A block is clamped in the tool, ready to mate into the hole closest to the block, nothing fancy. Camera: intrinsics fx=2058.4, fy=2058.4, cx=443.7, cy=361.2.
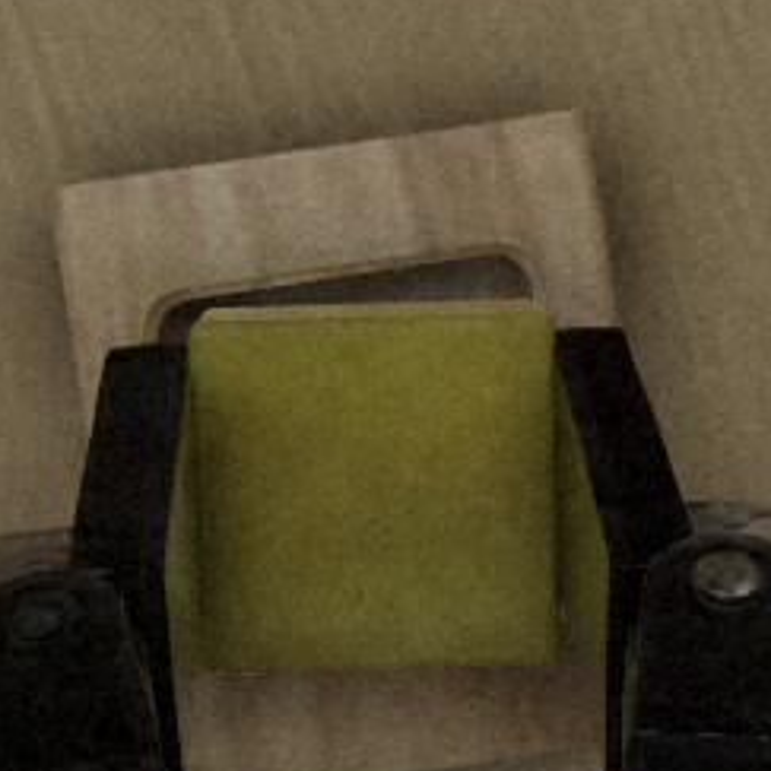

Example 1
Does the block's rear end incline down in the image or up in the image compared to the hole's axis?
Down
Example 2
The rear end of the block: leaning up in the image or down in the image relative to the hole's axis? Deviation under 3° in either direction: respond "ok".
Down
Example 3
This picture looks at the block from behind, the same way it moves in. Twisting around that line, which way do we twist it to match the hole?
Counterclockwise.
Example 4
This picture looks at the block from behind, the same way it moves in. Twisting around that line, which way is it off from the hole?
Clockwise.
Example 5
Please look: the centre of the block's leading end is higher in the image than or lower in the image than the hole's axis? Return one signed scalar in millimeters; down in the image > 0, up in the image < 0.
+0.4
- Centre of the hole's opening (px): (368, 459)
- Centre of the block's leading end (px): (375, 465)
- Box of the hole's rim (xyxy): [138, 236, 597, 686]
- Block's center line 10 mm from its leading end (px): (376, 482)
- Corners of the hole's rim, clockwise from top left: (138, 296), (537, 236), (597, 622), (197, 686)
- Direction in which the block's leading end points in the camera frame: [-0.05, -0.10, 0.99]
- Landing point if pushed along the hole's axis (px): (373, 464)
